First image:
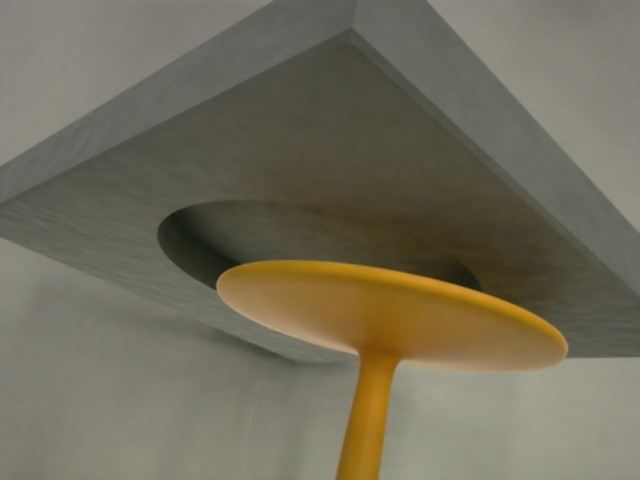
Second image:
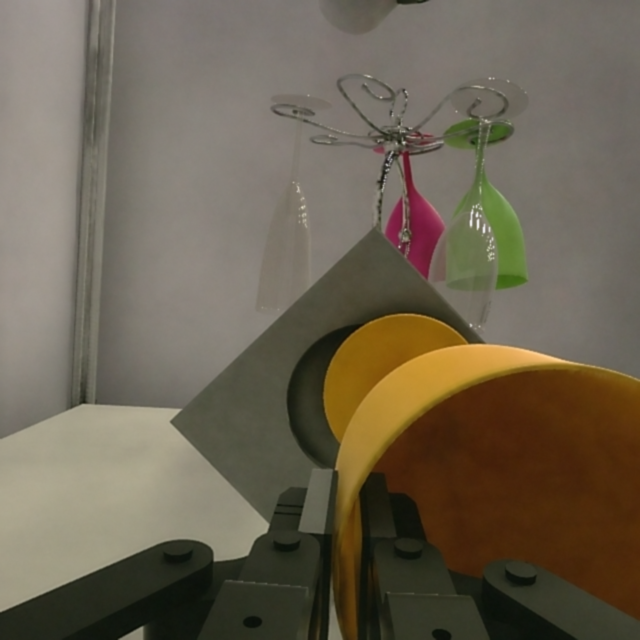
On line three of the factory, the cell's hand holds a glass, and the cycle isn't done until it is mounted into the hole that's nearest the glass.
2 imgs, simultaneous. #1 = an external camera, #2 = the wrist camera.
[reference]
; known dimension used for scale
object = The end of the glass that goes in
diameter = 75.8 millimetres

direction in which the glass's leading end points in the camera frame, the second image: [-0.03, -0.09, 1.00]
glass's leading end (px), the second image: (404, 394)
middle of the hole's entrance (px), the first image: (317, 278)
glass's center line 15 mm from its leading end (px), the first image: (373, 387)
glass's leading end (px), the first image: (385, 319)
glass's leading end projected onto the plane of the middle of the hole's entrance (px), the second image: (401, 391)
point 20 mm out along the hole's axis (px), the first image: (299, 360)

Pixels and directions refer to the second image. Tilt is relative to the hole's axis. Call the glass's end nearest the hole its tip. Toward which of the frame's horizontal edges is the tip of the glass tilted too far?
Toward the top edge
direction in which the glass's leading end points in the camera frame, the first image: [0.21, -0.92, 0.33]

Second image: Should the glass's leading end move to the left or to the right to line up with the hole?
left
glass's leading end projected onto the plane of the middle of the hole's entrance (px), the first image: (391, 284)
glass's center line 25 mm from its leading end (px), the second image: (414, 406)

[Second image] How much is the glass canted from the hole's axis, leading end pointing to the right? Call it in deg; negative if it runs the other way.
1

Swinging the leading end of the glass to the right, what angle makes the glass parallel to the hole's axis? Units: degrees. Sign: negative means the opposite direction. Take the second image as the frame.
-1
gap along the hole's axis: 0.85 cm
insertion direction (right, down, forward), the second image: [-0.04, -0.02, 1.00]
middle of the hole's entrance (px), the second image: (365, 402)

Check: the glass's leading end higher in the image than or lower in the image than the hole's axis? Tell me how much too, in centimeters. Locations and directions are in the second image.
0.53 cm higher

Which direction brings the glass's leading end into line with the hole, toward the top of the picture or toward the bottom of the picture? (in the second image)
down
